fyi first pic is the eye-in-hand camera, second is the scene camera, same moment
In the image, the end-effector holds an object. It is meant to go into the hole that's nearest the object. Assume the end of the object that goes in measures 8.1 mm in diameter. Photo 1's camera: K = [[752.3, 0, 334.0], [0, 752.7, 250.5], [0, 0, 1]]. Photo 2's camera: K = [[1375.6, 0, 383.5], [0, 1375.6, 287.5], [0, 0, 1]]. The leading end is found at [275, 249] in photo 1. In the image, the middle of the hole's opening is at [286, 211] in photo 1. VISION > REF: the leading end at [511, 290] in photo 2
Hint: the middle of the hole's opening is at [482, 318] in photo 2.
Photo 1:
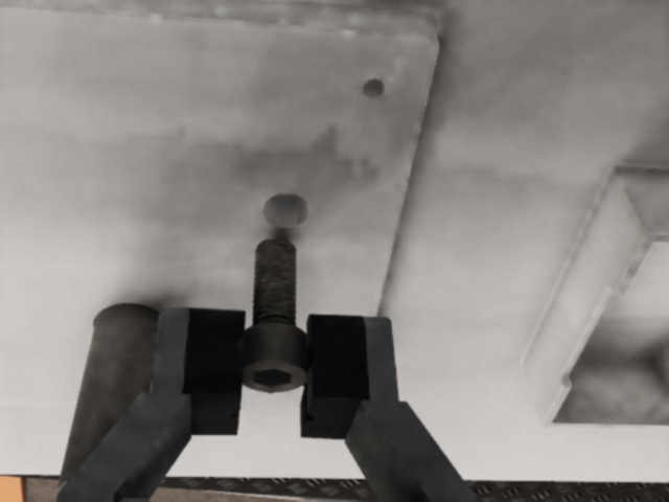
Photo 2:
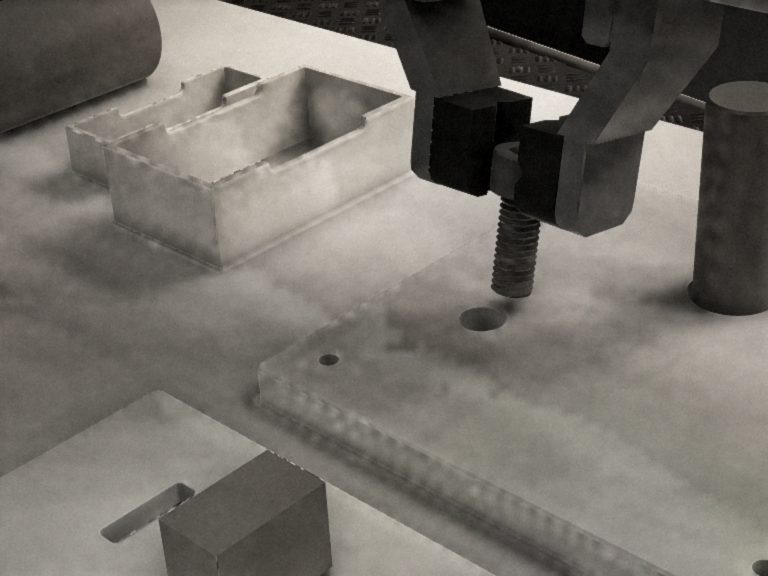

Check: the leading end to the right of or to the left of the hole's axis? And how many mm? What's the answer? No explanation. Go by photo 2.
5.7 mm right

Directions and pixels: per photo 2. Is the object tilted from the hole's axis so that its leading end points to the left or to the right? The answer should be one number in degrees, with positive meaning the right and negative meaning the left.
-6

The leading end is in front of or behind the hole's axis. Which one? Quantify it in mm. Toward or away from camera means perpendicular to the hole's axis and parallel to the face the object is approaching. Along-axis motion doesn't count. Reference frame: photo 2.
4.4 mm behind

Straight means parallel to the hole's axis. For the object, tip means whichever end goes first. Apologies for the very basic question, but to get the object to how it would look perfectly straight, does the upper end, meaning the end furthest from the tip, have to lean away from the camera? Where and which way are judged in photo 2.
No

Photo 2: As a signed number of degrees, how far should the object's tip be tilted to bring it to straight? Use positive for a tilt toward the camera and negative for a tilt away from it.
-8°
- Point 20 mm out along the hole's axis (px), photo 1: [286, 285]
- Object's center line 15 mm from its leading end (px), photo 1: [274, 313]
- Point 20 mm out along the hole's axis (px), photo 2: [480, 226]
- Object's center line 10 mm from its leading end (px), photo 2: [517, 242]
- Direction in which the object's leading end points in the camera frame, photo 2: [-0.07, 0.92, 0.38]
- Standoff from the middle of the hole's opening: 3.7 mm
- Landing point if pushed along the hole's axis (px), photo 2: [511, 306]
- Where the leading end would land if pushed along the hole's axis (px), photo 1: [276, 236]

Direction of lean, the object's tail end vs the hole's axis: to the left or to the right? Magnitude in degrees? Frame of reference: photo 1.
1° left

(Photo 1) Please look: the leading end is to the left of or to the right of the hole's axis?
Left

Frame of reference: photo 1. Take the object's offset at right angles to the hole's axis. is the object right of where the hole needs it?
no
